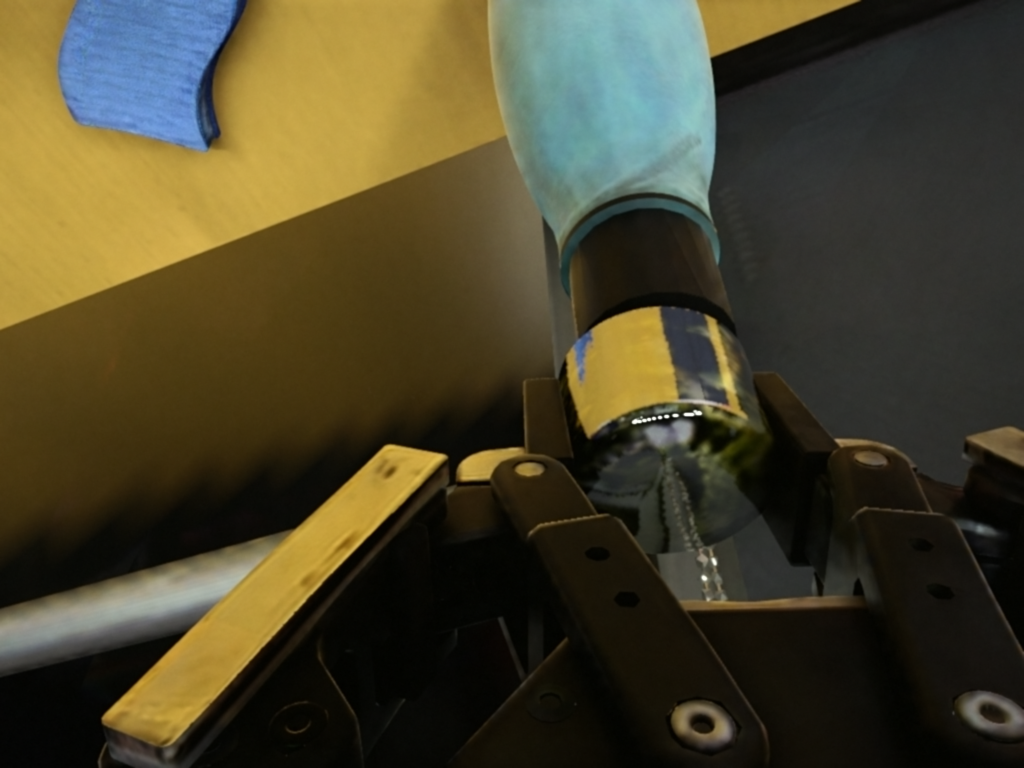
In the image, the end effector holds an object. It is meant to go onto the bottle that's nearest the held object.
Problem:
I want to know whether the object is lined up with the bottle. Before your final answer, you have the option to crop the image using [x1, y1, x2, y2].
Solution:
[510, 190, 940, 620]
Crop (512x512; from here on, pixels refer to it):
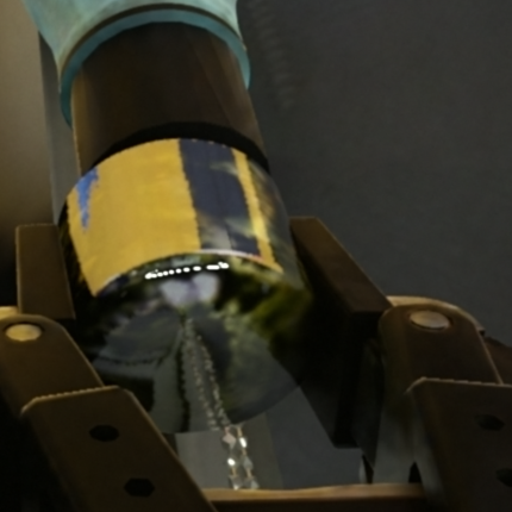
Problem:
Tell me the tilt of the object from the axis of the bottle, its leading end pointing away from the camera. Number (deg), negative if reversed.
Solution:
7
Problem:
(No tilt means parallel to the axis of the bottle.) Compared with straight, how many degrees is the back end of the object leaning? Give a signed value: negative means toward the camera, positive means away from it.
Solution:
-7°
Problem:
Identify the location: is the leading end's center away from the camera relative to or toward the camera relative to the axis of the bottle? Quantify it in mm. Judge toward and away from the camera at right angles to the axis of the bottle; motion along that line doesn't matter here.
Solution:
0.2 mm away
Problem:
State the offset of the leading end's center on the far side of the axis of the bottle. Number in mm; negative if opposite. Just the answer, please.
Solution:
0.2
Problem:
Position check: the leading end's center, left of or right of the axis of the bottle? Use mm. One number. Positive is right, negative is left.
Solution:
-2.4
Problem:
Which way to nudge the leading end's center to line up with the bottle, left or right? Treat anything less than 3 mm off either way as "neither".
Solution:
neither
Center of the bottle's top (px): (175, 193)
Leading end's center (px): (168, 229)
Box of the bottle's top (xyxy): [80, 121, 270, 255]
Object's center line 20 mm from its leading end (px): (184, 311)
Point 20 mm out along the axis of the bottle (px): (193, 279)
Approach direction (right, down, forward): [-0.03, -0.73, 0.68]
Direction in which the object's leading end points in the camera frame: [0.01, -0.65, 0.76]
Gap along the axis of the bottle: 8.0 mm
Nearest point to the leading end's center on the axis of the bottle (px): (182, 226)
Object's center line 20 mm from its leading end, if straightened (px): (186, 321)
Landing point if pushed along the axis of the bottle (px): (162, 196)
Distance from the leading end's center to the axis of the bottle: 2.4 mm
